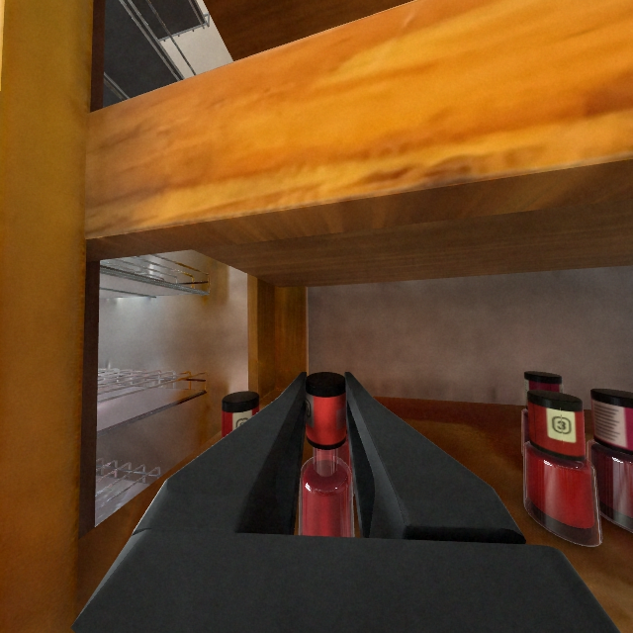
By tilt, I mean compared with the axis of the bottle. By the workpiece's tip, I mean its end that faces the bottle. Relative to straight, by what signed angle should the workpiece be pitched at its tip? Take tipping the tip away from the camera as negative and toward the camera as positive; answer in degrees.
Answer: +6°
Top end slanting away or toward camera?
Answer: toward
